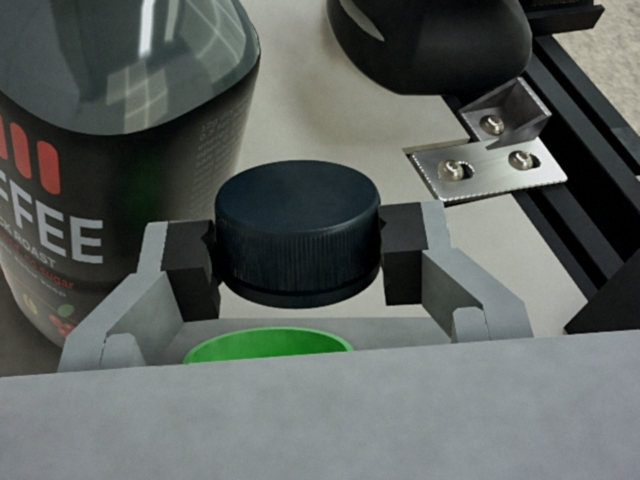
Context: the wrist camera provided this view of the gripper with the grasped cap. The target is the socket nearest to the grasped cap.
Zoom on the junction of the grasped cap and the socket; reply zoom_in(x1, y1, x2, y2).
zoom_in(110, 90, 500, 480)
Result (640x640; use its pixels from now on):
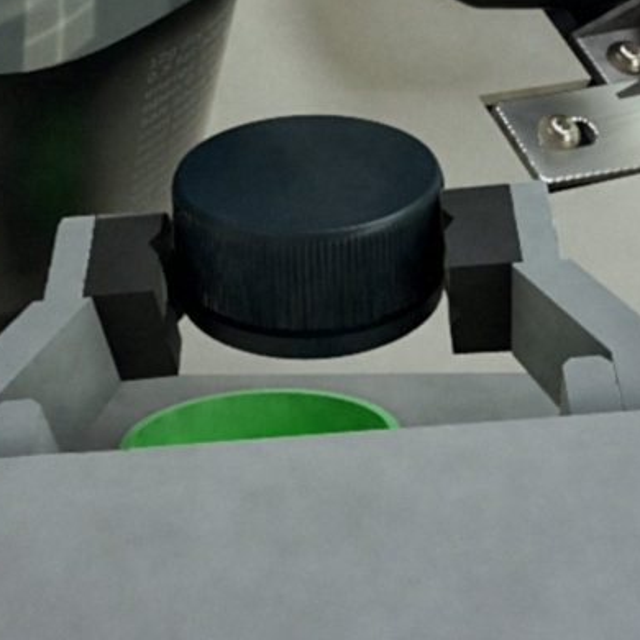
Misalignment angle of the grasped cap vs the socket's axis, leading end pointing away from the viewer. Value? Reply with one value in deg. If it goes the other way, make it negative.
17
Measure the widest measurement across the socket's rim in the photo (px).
261
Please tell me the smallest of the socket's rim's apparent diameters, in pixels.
97
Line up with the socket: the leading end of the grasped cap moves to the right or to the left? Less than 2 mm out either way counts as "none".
Left
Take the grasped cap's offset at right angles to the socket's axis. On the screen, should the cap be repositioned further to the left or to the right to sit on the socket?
It should be repositioned further to the left.
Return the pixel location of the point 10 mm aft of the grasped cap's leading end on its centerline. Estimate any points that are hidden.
(309, 223)
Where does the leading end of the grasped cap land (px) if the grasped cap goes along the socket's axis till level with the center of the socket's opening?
(320, 472)
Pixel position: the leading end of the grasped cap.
(311, 282)
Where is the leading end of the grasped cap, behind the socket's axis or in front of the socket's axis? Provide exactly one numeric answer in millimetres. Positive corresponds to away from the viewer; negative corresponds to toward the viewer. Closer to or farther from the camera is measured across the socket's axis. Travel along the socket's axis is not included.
-16.3
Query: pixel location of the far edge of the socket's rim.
(261, 392)
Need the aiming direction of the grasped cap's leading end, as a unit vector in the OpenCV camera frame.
[0.02, 0.86, 0.50]
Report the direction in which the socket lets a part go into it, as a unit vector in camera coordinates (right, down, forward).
[0.04, 0.97, 0.22]
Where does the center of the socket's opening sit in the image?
(261, 436)
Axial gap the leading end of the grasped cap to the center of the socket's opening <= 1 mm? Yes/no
No
